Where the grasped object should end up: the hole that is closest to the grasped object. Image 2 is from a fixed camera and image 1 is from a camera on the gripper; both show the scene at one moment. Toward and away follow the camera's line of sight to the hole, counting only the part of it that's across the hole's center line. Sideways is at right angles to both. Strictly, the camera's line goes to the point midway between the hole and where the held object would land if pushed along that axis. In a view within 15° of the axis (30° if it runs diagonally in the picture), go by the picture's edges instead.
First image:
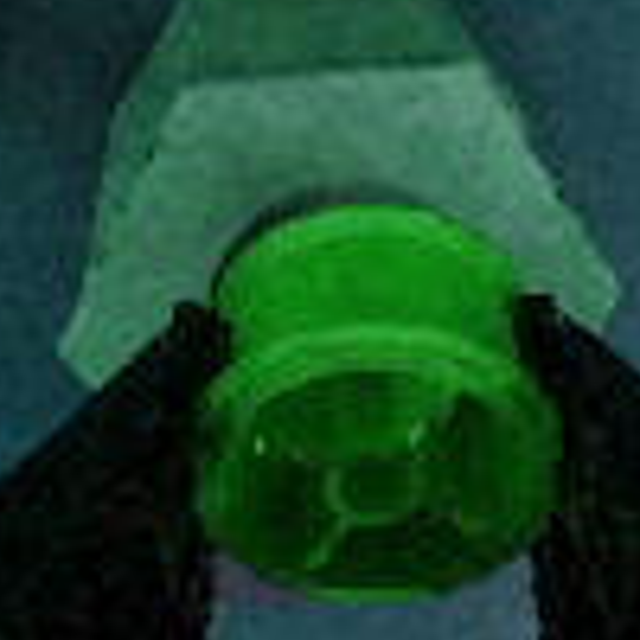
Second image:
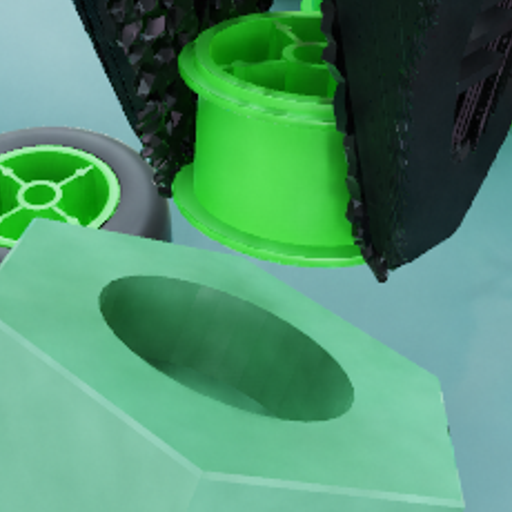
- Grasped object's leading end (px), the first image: (371, 334)
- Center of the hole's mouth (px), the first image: (349, 319)
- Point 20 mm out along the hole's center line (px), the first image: (371, 379)
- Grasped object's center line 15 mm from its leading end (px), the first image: (373, 435)
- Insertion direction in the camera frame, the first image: [-0.13, -0.21, 0.97]
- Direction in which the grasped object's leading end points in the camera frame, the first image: [0.00, -0.51, 0.86]
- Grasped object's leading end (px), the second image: (303, 208)
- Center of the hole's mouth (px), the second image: (226, 343)
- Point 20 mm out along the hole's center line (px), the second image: (282, 208)
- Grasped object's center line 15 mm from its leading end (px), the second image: (313, 103)
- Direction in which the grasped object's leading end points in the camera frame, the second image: [-0.02, 0.91, 0.41]
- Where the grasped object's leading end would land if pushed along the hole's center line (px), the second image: (248, 339)
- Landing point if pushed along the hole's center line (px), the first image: (349, 280)

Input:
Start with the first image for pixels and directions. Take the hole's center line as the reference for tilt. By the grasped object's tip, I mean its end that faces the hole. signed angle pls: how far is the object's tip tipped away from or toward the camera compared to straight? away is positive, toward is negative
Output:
-15°

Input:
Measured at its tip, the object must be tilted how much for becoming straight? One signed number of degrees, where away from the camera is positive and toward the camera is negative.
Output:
+15°

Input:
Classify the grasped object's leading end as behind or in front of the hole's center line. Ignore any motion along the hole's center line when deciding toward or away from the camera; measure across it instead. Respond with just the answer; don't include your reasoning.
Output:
In front

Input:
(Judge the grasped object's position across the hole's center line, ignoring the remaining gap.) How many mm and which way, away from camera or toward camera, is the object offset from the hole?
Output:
4.7 mm toward the camera.

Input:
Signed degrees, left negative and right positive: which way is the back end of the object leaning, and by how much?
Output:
-13°

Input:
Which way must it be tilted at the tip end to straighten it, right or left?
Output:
left

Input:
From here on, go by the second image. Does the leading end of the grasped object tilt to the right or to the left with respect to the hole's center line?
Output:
Right

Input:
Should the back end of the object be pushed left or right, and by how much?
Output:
Right, 15°
